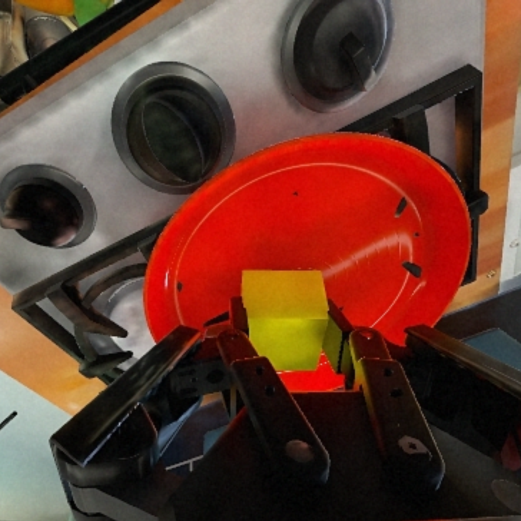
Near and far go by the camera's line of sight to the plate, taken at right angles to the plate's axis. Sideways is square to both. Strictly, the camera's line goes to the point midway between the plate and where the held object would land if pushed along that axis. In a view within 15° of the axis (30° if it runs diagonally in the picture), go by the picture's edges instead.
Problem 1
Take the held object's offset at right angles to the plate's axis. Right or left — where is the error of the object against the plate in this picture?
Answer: Left
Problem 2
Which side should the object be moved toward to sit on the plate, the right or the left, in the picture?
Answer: right
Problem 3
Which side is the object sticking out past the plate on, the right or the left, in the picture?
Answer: left
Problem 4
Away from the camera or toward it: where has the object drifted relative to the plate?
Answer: Toward it
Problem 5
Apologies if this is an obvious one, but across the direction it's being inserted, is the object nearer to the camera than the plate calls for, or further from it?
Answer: nearer
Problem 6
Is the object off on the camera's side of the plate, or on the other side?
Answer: the camera's side
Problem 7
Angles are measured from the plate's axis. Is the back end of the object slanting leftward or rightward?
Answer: It slants leftward.
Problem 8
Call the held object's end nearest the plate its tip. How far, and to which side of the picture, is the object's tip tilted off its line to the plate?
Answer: 6° to the right
